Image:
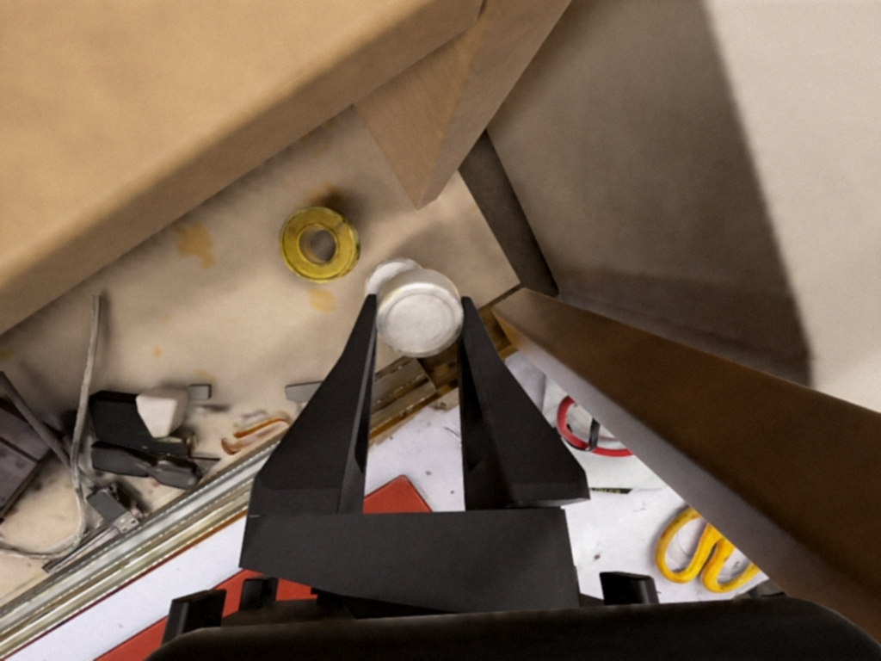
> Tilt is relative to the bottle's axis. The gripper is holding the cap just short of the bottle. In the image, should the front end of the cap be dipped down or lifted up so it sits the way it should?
down
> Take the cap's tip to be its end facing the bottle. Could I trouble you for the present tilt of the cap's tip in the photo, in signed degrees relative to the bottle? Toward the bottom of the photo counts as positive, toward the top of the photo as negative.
-23°
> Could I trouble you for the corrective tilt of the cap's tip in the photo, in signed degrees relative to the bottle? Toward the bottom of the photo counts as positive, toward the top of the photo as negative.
+23°
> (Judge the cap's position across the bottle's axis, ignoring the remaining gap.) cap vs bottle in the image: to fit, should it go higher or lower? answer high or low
high
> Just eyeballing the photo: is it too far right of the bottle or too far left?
It's too far right.
